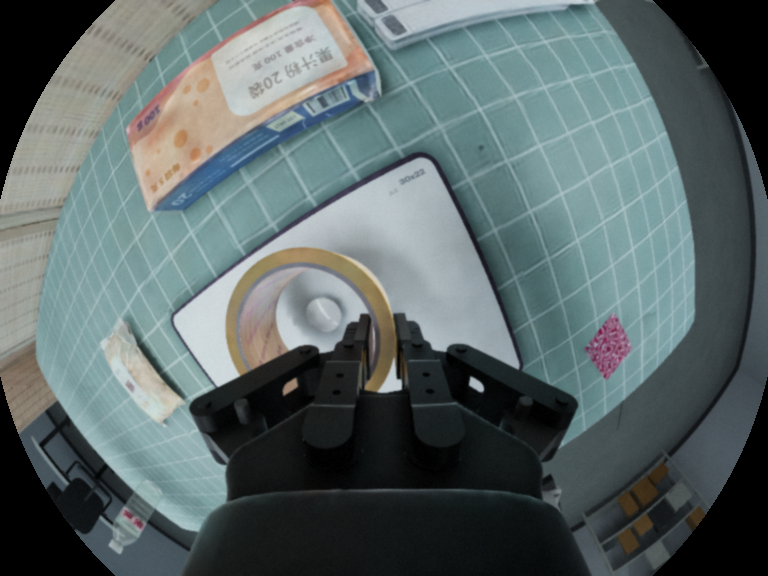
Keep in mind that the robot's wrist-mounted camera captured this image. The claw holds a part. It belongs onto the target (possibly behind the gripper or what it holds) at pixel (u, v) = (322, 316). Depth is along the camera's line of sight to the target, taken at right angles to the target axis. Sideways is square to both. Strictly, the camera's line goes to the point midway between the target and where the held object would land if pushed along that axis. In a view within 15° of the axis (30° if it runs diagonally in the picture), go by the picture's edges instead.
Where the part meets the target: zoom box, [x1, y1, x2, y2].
[240, 220, 440, 420]
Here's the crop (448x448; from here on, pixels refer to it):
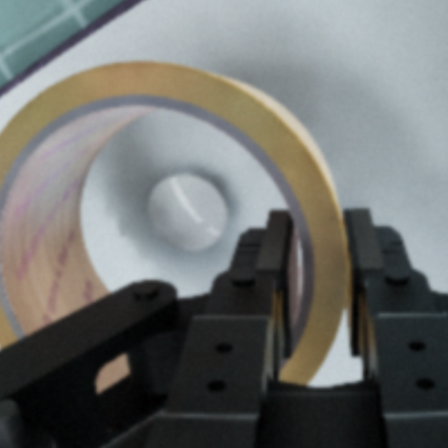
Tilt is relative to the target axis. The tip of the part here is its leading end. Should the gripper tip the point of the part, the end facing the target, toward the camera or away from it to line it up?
Toward the camera
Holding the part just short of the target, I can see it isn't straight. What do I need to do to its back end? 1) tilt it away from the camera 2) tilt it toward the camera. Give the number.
1
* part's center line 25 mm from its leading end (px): (171, 240)
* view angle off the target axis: 26 degrees
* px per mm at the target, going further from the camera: 2.6
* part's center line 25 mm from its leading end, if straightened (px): (172, 257)
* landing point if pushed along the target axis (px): (200, 202)
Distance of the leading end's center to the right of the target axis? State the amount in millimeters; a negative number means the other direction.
2.5
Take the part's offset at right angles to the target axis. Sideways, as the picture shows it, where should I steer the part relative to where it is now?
Further left
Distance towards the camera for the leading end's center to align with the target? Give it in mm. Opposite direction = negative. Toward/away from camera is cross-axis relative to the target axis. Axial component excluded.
-7.6
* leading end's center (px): (189, 223)
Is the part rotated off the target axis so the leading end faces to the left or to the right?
right
